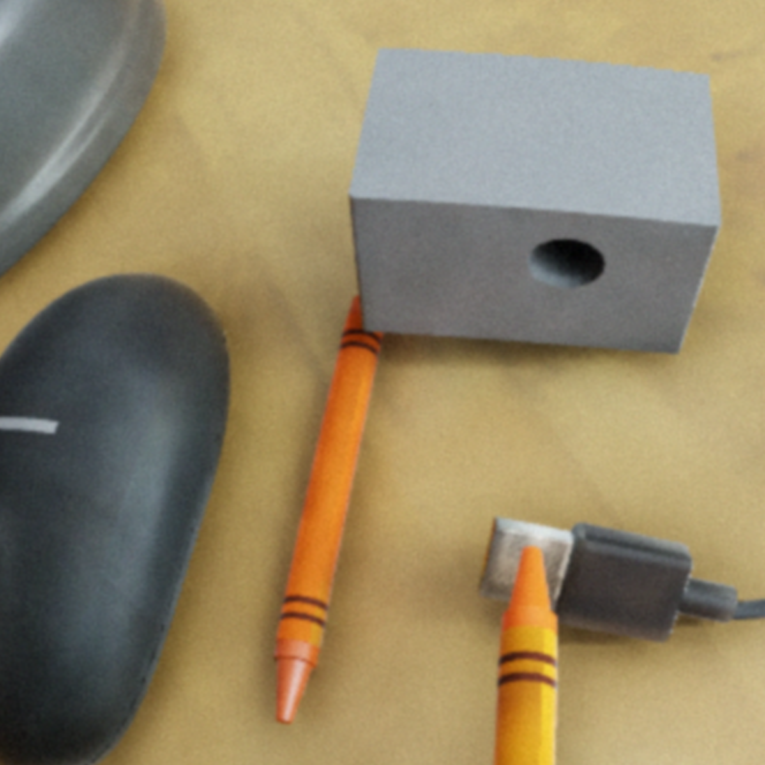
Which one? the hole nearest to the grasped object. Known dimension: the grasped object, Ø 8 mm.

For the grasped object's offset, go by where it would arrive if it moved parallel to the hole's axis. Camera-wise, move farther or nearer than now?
Nearer
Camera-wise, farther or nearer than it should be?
Farther
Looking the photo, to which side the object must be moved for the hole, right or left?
Right
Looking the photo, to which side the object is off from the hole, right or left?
Left
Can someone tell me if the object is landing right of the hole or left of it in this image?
It's landing left of it.
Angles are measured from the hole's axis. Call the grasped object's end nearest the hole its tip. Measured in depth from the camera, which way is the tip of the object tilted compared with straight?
Away from the camera
